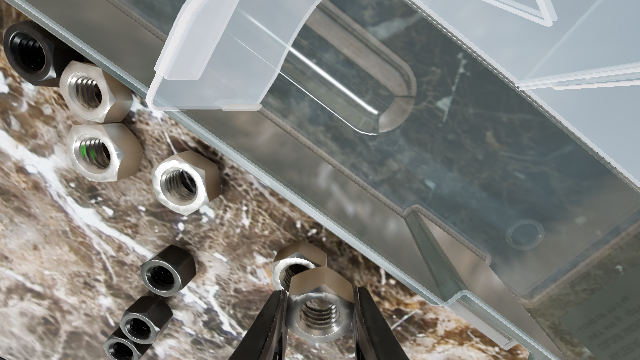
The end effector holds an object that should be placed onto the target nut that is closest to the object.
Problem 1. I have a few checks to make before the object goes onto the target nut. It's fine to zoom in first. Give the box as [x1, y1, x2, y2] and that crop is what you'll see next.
[230, 180, 410, 360]
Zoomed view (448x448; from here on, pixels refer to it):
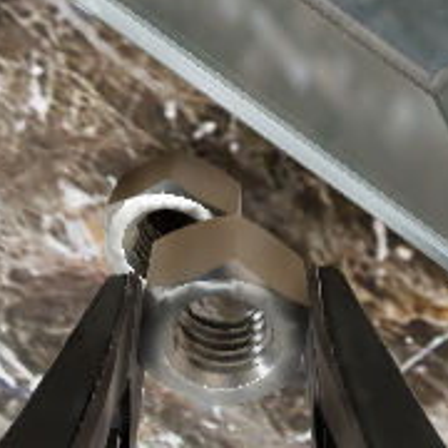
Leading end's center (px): [223, 279]
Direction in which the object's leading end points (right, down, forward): [0.02, -0.30, 0.95]
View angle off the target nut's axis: 40°
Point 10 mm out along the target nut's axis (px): [156, 290]
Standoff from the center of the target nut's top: 8.1 mm
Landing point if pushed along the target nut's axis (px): [228, 246]
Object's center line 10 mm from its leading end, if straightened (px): [215, 328]
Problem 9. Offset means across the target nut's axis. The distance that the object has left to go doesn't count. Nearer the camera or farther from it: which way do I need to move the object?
Farther from it.
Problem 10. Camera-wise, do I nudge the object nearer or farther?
farther
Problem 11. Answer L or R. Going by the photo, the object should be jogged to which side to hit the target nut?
L
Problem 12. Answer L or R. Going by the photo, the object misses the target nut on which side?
R
